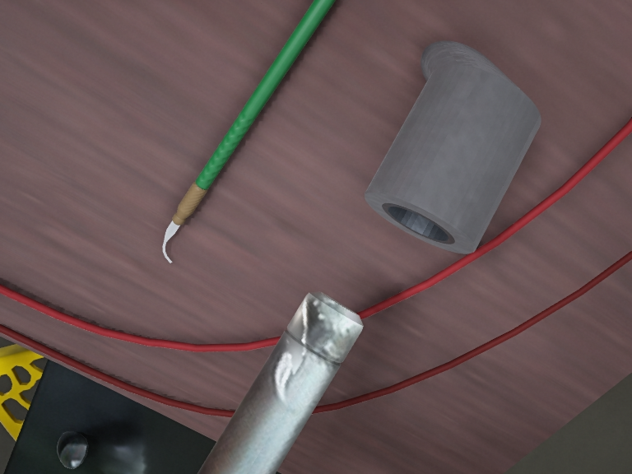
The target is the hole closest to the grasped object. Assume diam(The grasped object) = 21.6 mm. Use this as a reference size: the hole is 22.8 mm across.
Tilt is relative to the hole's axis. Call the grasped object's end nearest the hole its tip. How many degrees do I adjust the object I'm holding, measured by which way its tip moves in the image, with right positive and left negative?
-2.7°
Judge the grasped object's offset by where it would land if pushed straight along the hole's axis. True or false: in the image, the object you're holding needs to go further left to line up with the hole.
False
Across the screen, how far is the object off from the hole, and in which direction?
10.2 mm to the left
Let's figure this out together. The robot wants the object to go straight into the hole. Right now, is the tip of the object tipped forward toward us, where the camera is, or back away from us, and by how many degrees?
Forward toward us, 5.4 degrees.
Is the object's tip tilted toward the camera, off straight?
Yes.
